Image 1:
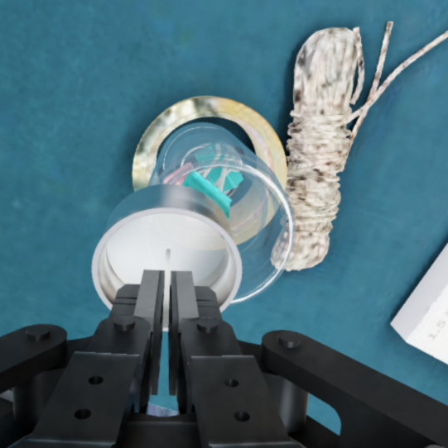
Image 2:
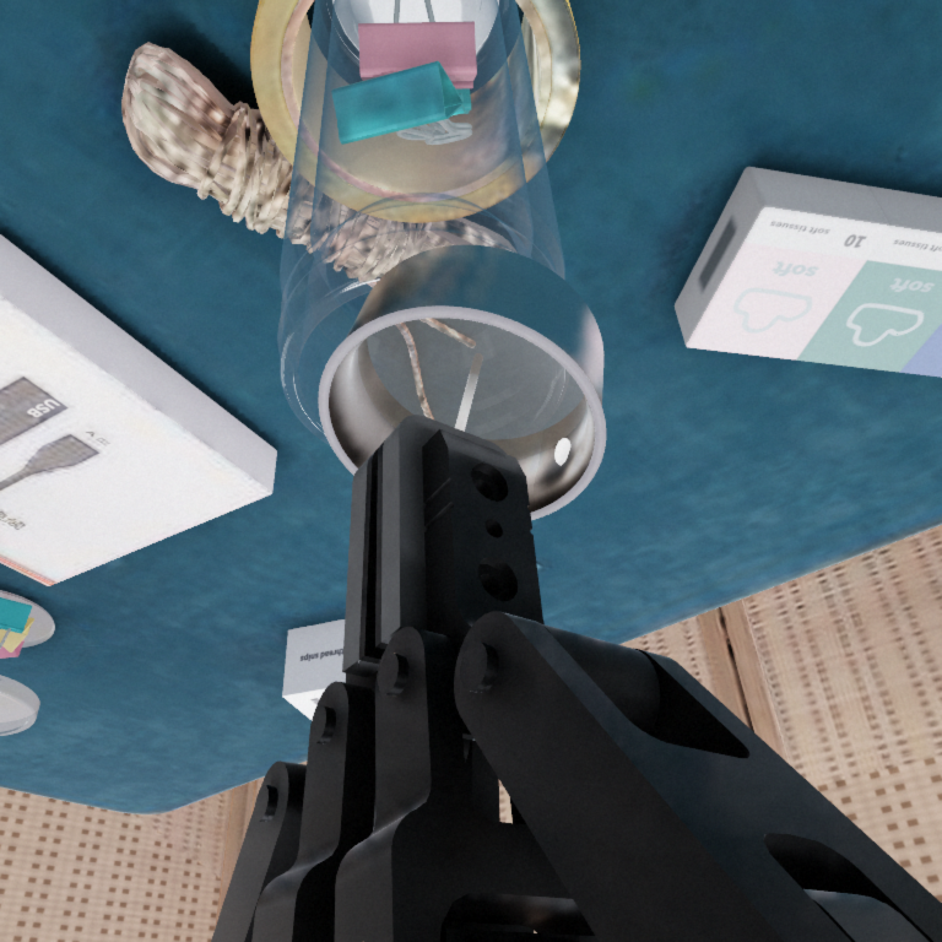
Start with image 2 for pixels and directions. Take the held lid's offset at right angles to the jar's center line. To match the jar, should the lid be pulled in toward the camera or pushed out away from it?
Pushed out
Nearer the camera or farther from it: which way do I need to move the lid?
Farther from it.
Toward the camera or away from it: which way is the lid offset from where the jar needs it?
Toward
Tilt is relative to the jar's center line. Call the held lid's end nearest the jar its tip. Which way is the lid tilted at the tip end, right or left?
Right
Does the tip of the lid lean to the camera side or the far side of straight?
It leans to the far side, by 7°.
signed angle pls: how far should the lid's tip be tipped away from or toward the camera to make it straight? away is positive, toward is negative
-7°
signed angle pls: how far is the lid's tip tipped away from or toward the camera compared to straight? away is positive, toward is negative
+7°
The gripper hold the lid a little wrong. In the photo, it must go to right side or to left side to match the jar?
Left side
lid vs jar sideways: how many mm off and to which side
10.9 mm, right
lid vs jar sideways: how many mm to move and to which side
10.9 mm, left
